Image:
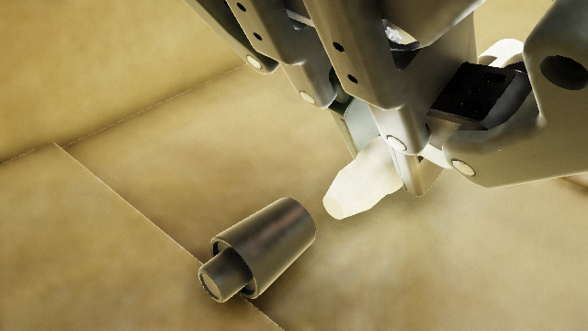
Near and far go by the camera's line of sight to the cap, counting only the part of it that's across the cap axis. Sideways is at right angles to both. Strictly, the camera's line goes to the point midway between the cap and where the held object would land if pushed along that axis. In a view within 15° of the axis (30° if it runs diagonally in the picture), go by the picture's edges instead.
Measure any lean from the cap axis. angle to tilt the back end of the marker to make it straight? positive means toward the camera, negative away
-4.4°
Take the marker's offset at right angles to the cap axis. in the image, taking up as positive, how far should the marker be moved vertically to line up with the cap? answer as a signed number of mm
+3.6 mm
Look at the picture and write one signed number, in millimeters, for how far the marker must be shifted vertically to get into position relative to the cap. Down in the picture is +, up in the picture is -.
-3.6 mm
